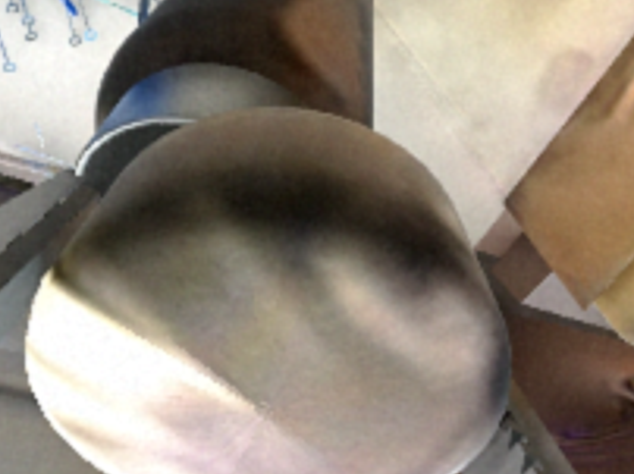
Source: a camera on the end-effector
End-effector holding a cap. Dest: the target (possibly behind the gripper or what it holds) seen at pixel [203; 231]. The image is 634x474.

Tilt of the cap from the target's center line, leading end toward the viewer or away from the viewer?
away
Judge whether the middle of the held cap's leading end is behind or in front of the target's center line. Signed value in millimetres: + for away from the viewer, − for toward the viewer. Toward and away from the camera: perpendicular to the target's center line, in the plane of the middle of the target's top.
-10
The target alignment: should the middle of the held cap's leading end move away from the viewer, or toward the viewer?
away
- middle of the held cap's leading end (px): (280, 282)
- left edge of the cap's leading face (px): (96, 236)
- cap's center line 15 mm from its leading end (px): (273, 343)
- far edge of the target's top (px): (189, 308)
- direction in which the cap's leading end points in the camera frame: [0.04, -0.54, 0.84]
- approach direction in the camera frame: [0.11, -0.67, 0.73]
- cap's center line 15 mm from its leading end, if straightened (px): (267, 352)
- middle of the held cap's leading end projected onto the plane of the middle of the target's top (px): (291, 222)
